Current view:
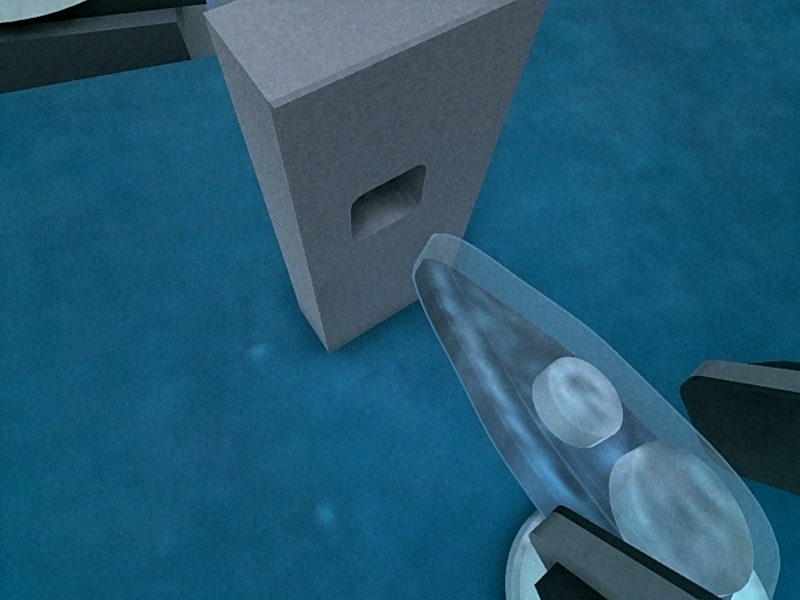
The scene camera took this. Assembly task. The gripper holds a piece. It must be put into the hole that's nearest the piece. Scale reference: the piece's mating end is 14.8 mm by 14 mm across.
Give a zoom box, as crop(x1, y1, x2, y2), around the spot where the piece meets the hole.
crop(240, 110, 640, 510)
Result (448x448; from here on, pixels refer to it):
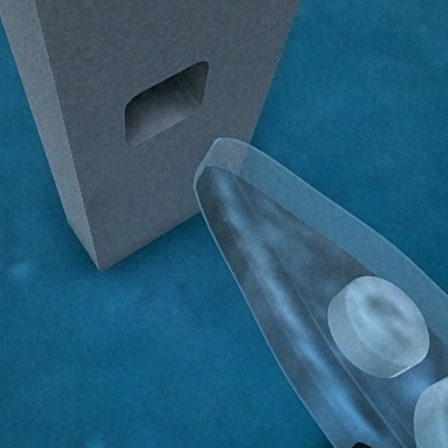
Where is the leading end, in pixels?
[206, 156]
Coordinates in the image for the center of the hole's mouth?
[166, 105]
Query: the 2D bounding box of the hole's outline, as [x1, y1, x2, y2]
[123, 55, 210, 151]
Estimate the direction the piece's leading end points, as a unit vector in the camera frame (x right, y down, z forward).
[-0.61, -0.73, 0.29]
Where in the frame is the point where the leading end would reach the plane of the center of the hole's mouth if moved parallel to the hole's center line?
[167, 104]
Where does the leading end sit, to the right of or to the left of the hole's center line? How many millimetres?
0.3 mm right
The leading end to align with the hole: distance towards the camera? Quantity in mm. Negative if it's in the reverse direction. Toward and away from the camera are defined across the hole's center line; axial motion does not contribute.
-0.2
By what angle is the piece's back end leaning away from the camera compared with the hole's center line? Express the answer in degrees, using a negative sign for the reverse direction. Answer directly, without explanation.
0
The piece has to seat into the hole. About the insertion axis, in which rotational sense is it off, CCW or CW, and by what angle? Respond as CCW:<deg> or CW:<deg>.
CW:25
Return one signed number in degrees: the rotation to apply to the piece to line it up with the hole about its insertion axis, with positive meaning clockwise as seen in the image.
-25
